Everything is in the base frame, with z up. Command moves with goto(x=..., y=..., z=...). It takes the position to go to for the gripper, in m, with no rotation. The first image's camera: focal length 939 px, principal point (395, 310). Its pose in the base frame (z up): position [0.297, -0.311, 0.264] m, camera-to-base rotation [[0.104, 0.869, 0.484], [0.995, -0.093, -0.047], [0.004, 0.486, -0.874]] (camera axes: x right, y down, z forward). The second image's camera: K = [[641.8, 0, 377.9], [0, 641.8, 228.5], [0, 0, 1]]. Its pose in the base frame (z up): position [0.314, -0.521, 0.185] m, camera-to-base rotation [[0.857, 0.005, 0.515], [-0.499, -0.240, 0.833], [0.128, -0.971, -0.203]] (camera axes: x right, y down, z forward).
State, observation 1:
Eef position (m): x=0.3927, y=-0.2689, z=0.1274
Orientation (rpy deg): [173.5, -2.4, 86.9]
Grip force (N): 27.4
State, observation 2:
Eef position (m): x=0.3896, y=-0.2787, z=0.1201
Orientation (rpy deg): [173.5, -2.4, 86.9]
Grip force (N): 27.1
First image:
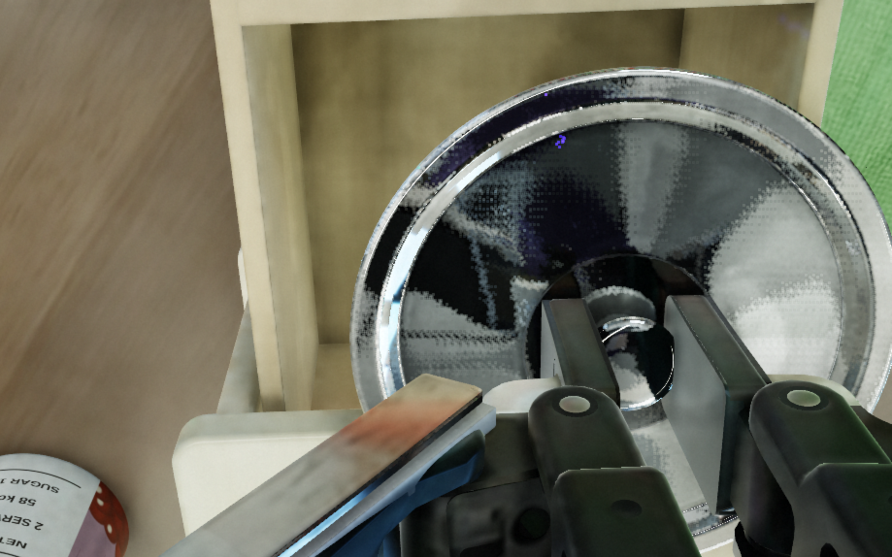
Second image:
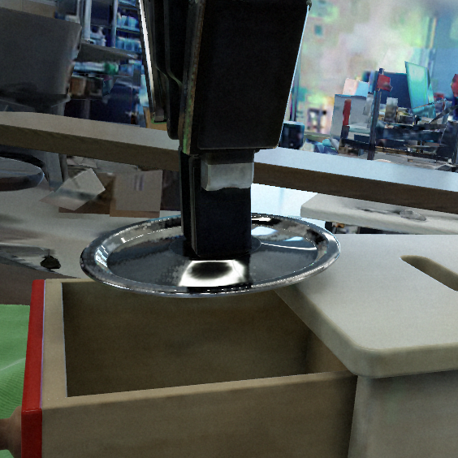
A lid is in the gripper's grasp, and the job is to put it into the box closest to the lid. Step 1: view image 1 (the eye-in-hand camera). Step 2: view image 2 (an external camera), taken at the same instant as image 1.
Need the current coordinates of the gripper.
x=0.3896, y=-0.2787, z=0.1201

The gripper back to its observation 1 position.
goto(x=0.3927, y=-0.2689, z=0.1274)
